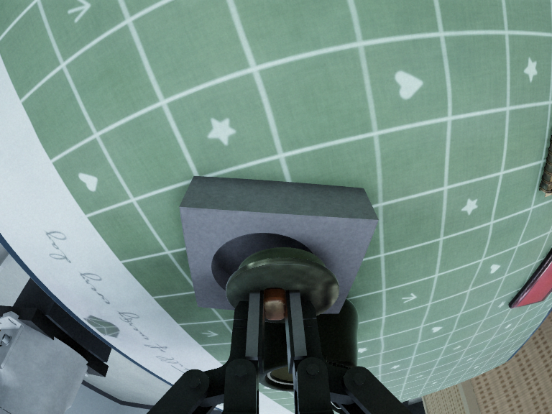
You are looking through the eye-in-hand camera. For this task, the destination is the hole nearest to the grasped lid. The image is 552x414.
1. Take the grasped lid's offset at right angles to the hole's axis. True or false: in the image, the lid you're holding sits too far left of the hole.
False
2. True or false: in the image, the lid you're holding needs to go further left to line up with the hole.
True
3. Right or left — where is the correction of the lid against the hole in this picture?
Left
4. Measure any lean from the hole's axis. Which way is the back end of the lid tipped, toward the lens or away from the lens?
Away from the lens
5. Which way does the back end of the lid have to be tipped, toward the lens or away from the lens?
Toward the lens
